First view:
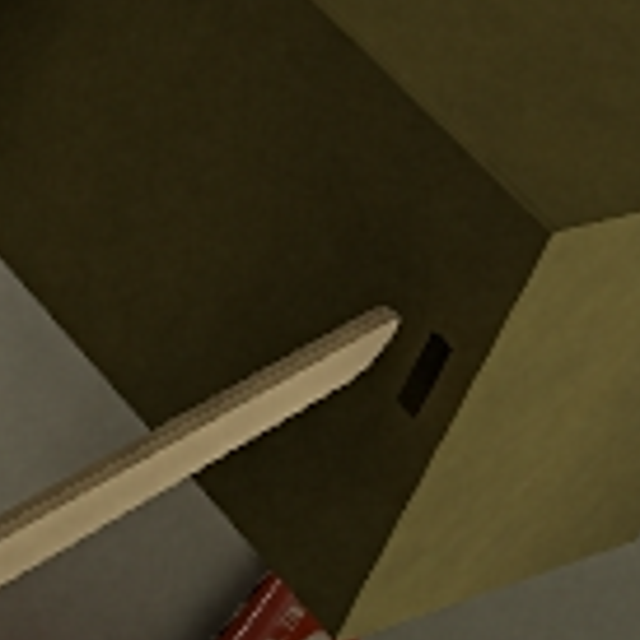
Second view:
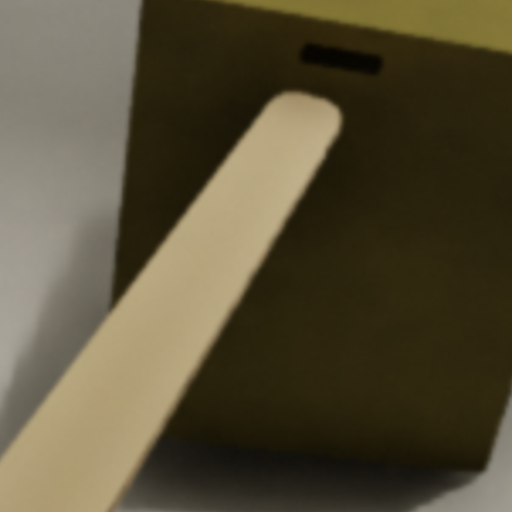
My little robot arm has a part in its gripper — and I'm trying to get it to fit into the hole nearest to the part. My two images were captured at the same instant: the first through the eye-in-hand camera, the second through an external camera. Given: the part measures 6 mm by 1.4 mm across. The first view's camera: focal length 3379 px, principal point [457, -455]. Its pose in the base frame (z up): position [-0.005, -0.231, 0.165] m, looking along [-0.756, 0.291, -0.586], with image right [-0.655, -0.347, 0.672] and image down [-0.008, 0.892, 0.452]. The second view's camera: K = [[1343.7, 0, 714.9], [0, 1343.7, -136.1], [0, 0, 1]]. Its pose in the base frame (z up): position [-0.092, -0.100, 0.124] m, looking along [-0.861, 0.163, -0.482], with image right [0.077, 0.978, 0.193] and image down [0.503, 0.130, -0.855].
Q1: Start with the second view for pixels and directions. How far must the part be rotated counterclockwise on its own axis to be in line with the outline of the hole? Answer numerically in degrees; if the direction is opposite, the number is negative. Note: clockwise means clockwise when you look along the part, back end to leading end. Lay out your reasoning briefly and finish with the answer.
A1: Across its leading end, its midline runs from [283, 94] to [343, 113]
Matched to the hole, that would run from [282, 96] to [344, 111]
So it's rolled about 4° clockwise
=> 4
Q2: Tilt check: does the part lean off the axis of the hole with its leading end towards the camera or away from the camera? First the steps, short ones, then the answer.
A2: Leading end at [313, 104]
30 mm back along its center line: [178, 305]
If it were straight, that would be at [226, 421]
The difference has a component of 87.6 px towards the camera
At about 11.12 px/mm, that's 87.6 / 11.12 = 7.9 mm
Its back end leans asin(7.9 / 30) = 15° that way, so its leading end points away from the camera
=> Away
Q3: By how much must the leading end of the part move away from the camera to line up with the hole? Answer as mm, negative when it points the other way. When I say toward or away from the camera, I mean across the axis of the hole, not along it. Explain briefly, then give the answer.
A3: The second view: leading end at [313, 104], hole at [340, 59]
The first view: leading end at [381, 334], hole at [424, 374]
Let g be the gap along the axis, d the offset away from the second view's camera, and s the offset to the right in the second view
s ≈ -1.2 mm
In the second view it looks 4.0 mm out along the axis: 0.64 g + 0.77 d + 0.01 s = 4.0
In the first view it looks -3.4 mm across the axis (down is positive): -0.82 d + 0.57 s = -3.4
Solving: g = 2.3 mm, d = 3.3 mm
=> -3.3
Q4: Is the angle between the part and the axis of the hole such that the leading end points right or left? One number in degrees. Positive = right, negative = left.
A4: 8
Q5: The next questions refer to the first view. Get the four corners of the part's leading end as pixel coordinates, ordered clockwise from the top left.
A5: [393, 300], [407, 313], [369, 367], [354, 354]
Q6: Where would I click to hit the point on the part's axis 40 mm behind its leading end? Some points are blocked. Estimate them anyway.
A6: [94, 497]
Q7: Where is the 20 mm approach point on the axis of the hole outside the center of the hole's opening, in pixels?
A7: [220, 429]
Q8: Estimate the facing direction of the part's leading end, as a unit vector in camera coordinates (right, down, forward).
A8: [0.40, -0.02, 0.92]
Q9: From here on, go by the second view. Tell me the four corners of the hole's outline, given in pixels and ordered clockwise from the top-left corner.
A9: [300, 41], [384, 56], [380, 76], [297, 61]
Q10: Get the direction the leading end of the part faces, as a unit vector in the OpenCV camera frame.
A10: [-0.02, -0.23, 0.97]
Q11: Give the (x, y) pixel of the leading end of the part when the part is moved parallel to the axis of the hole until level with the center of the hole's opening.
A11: [318, 87]
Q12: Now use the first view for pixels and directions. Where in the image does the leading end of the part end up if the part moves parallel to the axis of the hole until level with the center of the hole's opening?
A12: [402, 328]
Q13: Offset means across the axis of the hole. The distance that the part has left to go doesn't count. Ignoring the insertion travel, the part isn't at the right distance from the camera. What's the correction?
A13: Bring it closer to the camera.
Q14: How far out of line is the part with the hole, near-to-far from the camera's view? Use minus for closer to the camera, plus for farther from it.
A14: +1.0 mm
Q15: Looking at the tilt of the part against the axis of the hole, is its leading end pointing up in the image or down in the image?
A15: Up
